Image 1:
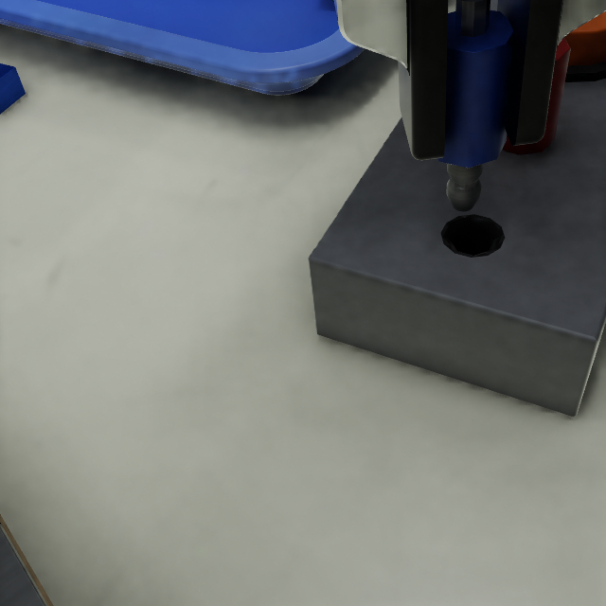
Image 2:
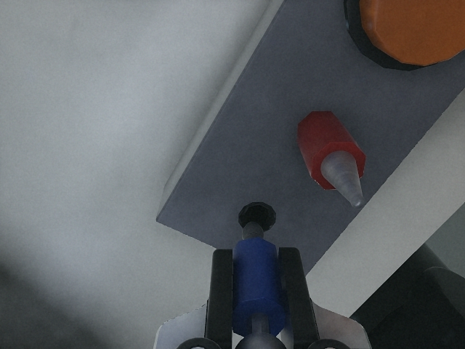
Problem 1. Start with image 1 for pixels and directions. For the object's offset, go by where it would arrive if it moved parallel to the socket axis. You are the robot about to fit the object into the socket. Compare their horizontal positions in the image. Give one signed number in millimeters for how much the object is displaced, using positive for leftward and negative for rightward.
+3 mm
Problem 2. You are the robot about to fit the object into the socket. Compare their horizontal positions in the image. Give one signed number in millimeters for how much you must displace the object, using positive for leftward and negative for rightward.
-3 mm
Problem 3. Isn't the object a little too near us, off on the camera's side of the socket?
No
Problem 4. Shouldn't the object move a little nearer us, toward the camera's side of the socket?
Yes
